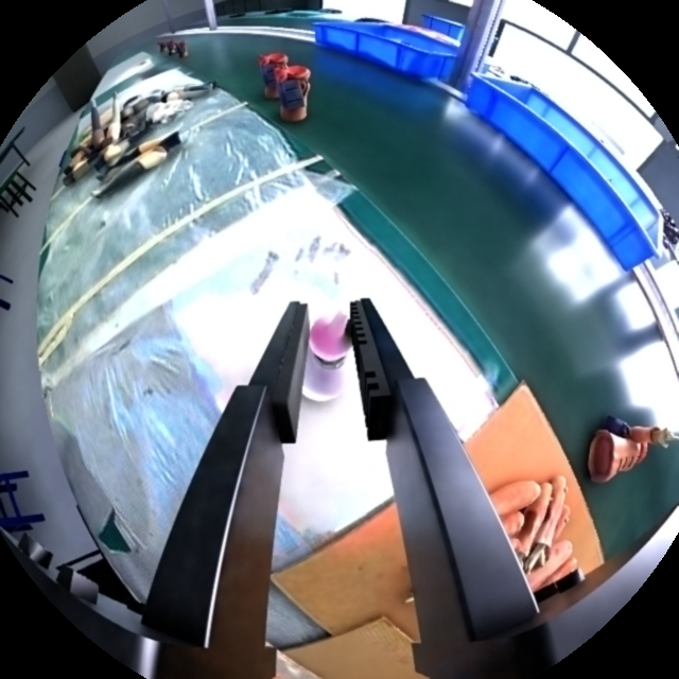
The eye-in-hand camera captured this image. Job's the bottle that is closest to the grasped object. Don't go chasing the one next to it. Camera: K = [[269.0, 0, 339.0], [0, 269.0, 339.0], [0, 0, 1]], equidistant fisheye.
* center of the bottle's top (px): (330, 350)
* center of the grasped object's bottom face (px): (330, 339)
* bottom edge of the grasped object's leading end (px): (329, 360)
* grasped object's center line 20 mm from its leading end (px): (336, 325)
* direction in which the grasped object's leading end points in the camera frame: [-0.14, 0.23, 0.96]

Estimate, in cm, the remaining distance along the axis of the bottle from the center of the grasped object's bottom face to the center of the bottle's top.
Can't tell exactly when looking along the axis: about 0.00 to 0.60 cm. A look from the side would settle it.
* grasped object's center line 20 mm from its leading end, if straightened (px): (330, 322)
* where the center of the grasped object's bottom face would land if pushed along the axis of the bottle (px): (330, 341)

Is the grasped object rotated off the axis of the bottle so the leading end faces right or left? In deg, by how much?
6 degrees left

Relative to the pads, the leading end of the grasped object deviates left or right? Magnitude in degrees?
7 degrees left

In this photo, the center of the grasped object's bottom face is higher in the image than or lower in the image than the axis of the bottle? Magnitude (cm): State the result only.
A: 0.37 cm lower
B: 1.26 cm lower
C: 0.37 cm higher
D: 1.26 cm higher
C

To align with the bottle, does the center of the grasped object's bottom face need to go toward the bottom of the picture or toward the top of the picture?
down

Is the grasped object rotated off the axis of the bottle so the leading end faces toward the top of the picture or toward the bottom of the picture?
up

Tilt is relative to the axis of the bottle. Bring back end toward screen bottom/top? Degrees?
Toward screen top, 3°
